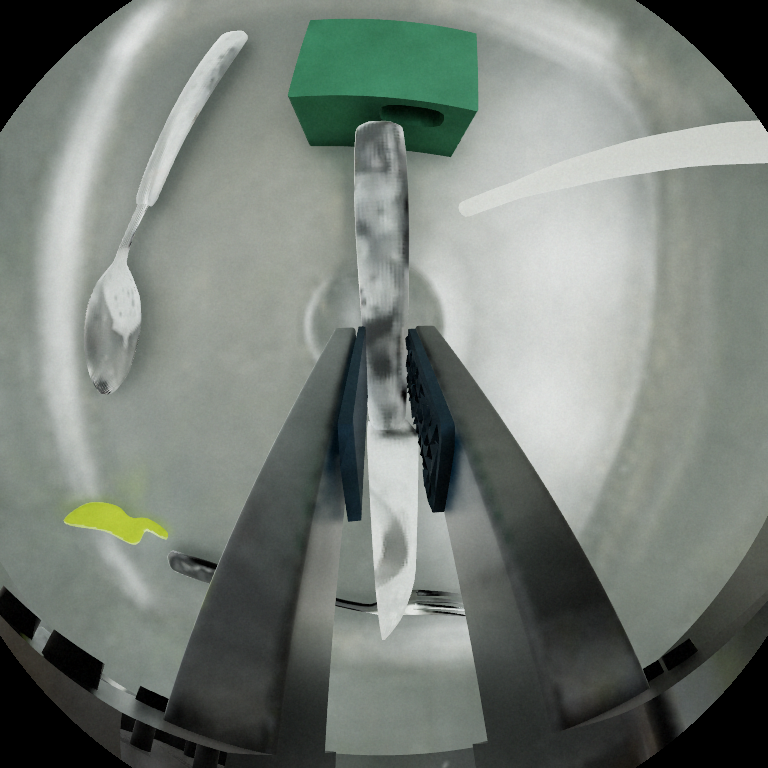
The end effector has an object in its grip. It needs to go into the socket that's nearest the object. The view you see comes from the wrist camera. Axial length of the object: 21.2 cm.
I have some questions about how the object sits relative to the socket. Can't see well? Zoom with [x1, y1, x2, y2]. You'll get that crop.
[290, 60, 500, 270]
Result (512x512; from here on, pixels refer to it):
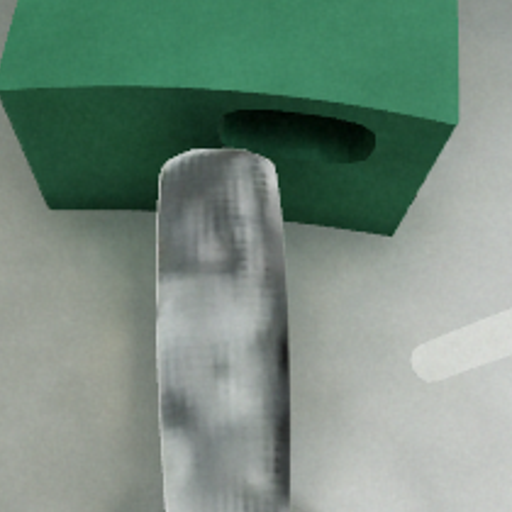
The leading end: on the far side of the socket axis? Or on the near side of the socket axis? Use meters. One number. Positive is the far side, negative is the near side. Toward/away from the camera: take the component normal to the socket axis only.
+0.0026
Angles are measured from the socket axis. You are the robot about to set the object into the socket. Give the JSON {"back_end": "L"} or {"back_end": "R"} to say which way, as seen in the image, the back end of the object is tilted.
{"back_end": "R"}
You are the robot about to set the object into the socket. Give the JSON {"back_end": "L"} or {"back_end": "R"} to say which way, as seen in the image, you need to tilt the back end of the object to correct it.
{"back_end": "L"}
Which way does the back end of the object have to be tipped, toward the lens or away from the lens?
Away from the lens
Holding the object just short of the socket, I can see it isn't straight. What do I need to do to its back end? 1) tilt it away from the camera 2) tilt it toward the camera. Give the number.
1
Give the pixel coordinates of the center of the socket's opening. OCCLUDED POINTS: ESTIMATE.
(296, 136)
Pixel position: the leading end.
(217, 156)
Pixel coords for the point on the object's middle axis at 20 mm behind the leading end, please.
(221, 274)
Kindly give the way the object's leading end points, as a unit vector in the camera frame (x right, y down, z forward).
[-0.02, -0.98, -0.19]
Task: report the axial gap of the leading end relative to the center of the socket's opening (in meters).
0.0031
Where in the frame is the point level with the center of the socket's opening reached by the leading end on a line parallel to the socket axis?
(220, 139)
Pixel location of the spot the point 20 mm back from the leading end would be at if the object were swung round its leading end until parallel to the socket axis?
(203, 278)
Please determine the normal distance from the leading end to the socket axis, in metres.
0.0105
